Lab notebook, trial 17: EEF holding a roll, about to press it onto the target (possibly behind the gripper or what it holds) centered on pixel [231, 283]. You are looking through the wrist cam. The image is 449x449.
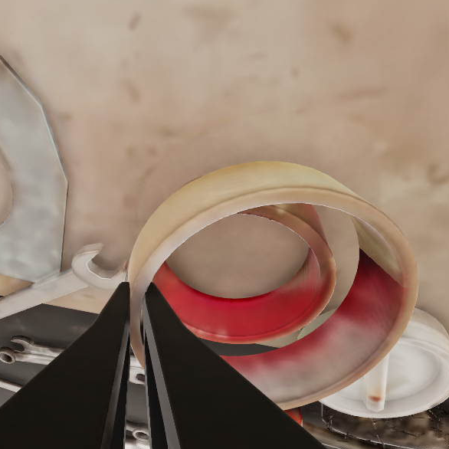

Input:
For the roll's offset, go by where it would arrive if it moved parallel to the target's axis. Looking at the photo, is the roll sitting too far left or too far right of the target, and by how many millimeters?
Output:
Too far right, 5.8 mm
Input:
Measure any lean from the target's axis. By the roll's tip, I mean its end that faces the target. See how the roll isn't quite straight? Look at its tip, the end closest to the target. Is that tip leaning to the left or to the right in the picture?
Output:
Left
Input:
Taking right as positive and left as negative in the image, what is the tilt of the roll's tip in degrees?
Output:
-13°
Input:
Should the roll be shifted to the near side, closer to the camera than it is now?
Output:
No
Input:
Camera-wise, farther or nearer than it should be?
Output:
Nearer
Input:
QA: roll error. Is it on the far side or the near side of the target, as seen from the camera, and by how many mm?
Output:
Near side, 17.2 mm
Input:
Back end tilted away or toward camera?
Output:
toward
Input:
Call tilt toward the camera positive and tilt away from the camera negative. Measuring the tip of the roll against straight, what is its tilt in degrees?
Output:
-6°
